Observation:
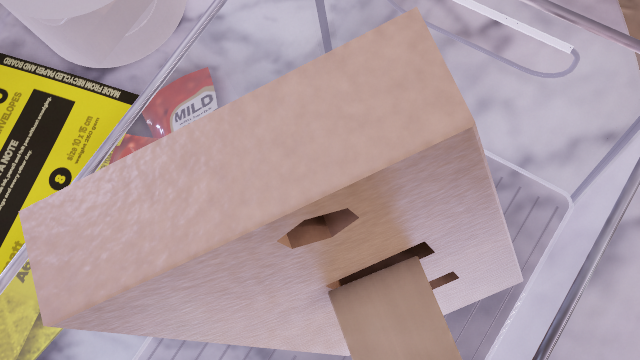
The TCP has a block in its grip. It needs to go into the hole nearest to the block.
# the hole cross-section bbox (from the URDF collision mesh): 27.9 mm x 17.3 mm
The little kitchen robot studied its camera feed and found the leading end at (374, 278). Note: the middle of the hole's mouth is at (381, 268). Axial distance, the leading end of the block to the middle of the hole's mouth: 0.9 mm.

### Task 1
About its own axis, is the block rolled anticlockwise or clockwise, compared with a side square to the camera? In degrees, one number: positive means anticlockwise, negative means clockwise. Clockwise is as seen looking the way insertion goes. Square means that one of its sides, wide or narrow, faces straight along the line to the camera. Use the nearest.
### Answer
+1
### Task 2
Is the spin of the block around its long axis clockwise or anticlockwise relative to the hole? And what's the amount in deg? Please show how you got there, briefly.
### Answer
Across its leading end, its midline runs from (331, 296) to (418, 261)
Matched to the hole, that would run from (332, 297) to (417, 259)
So it's rolled about 8° clockwise
Answer: 8 degrees clockwise
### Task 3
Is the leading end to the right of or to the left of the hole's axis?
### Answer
Left
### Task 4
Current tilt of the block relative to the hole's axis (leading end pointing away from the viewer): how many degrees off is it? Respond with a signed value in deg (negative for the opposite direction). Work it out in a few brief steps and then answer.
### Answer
If it were straight, the block would be seen about 78° from end-on
It's seen about 78° from end-on
Its back end leans 78 - 78 = 0°
Answer: 0
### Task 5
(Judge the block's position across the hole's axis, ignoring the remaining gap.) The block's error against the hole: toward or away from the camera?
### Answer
Away
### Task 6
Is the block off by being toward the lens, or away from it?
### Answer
Away from the lens, 4.1 mm.
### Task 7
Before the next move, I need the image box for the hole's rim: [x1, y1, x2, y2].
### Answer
[324, 241, 435, 293]
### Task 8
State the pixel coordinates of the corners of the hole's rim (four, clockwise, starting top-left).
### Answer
(324, 286), (424, 241), (435, 252), (343, 293)
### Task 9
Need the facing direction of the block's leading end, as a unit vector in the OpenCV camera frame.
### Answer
[-0.34, -0.87, 0.36]
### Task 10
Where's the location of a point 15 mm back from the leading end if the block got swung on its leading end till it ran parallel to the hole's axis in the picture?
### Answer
(396, 331)
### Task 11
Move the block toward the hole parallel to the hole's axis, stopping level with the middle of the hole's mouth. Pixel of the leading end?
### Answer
(373, 275)
